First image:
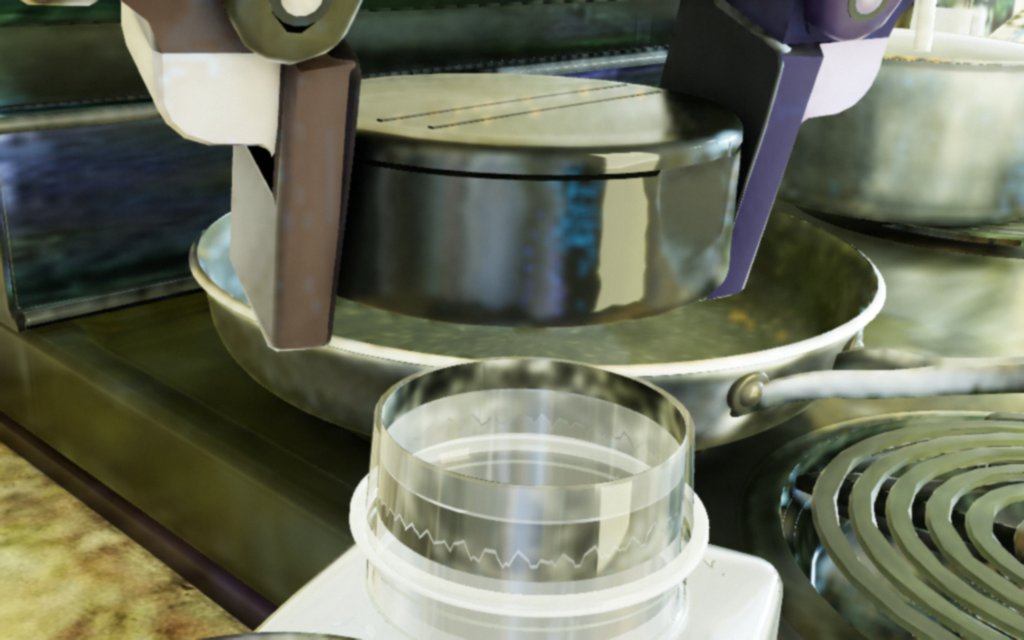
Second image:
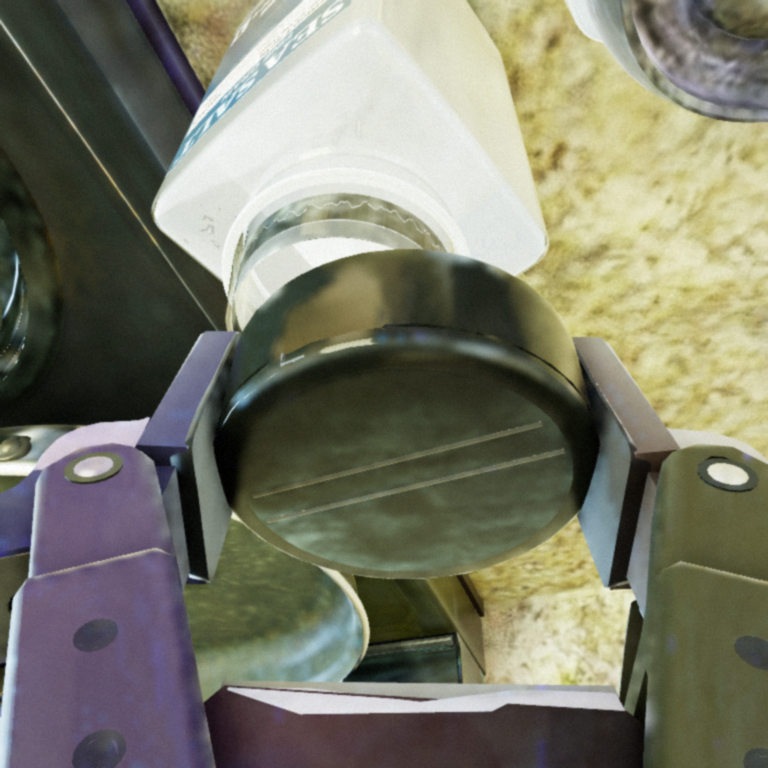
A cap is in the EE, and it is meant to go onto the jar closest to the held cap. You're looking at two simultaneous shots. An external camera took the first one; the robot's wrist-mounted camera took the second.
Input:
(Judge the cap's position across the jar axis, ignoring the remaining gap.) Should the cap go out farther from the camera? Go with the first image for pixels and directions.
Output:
Yes
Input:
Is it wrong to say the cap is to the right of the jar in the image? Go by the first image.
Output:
Yes
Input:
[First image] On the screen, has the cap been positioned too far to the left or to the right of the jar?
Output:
It has been positioned too far to the left.
